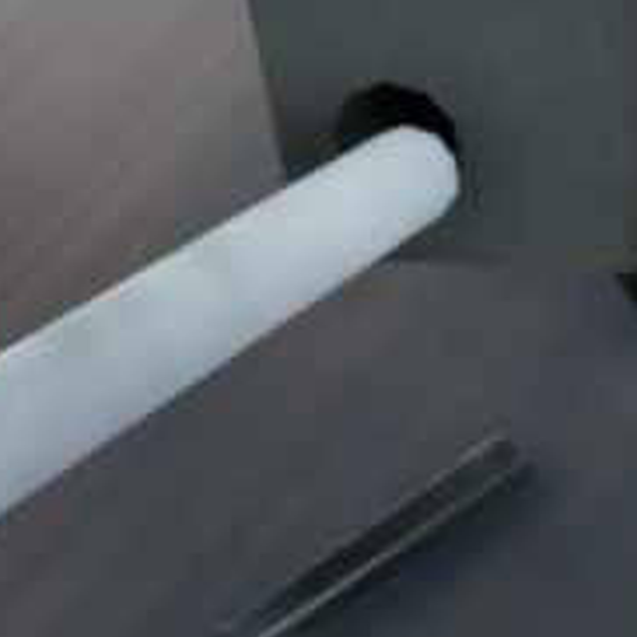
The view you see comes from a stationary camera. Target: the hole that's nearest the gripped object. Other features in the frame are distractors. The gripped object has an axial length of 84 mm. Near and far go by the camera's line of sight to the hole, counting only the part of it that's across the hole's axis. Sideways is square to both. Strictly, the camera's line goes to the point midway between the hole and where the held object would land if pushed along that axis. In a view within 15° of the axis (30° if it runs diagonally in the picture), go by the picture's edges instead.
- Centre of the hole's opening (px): (395, 145)
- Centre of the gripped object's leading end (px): (416, 171)
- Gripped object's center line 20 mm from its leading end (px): (245, 277)
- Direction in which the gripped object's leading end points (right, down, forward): [0.67, -0.38, 0.64]
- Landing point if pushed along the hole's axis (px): (429, 157)
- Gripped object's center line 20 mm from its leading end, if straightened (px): (269, 321)
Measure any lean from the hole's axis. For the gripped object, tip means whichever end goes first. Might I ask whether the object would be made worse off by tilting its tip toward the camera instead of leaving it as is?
No
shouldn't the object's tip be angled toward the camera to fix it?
yes
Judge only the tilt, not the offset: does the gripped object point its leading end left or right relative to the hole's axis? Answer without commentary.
Right
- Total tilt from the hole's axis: 8 degrees
